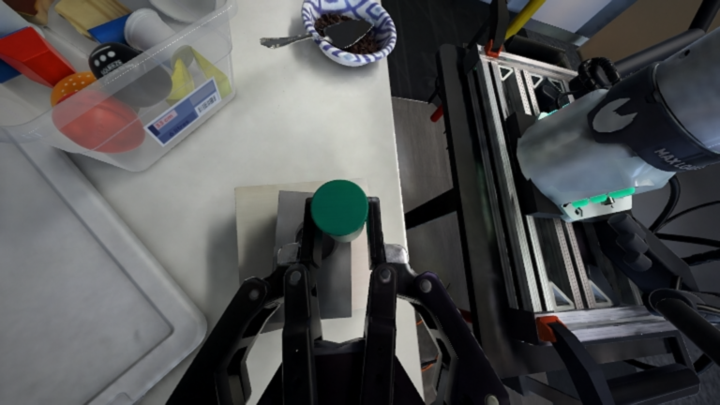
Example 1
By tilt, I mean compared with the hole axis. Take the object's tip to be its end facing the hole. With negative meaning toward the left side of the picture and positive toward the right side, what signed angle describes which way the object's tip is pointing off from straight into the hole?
+13.4°
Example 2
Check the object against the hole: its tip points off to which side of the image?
Right
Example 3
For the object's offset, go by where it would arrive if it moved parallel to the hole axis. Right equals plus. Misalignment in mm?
20 mm
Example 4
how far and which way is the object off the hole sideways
20 mm right
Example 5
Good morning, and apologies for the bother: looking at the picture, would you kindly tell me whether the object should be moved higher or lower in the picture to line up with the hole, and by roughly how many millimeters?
Lower, by 11 mm
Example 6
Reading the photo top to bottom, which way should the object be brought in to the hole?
Toward the bottom
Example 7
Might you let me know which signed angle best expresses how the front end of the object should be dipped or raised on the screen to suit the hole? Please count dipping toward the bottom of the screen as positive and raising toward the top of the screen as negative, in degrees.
+3.7°
